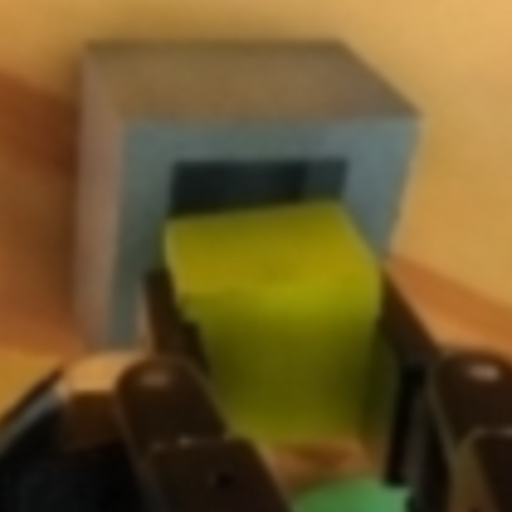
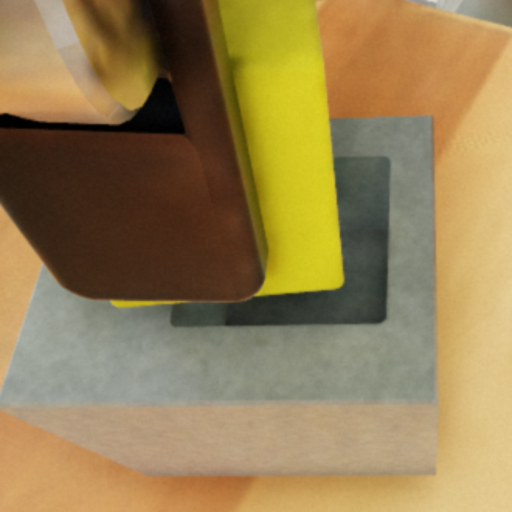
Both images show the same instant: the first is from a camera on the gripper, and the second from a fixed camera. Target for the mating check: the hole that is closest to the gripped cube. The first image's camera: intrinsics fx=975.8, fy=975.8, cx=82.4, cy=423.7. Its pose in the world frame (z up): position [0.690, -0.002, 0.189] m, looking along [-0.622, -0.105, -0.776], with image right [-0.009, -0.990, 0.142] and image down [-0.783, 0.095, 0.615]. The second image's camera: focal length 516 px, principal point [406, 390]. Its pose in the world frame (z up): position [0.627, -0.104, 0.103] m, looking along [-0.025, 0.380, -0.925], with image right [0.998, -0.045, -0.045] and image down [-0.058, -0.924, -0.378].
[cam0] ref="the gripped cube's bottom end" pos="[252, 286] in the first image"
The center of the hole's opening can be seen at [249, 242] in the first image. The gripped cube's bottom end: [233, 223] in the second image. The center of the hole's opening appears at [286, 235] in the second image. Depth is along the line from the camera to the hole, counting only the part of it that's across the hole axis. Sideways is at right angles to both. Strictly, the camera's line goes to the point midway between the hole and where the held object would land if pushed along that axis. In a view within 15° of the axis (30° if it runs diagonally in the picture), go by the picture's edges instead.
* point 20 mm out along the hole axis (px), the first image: [284, 301]
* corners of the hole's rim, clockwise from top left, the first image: [173, 161], [350, 157], [316, 313], [156, 320]
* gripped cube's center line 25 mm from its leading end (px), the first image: [277, 355]
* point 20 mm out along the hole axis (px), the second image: [241, 120]
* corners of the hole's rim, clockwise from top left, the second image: [202, 161], [390, 155], [386, 323], [168, 327]
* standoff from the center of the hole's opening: 3.7 mm
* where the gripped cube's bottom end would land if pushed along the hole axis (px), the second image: [242, 239]
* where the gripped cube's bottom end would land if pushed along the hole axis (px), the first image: [247, 275]
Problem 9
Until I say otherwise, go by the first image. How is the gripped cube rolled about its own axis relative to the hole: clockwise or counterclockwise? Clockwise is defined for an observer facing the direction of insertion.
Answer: counterclockwise
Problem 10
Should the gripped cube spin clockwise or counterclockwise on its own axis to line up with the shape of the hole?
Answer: clockwise
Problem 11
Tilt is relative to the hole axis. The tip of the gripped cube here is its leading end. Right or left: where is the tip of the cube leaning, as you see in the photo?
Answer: right
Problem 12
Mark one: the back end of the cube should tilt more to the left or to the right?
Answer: right
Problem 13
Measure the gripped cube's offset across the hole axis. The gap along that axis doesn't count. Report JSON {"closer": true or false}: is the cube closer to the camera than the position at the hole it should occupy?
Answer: {"closer": false}
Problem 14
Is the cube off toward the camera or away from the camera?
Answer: away from the camera
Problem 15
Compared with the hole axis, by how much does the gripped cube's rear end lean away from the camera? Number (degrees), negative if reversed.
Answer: -8.4
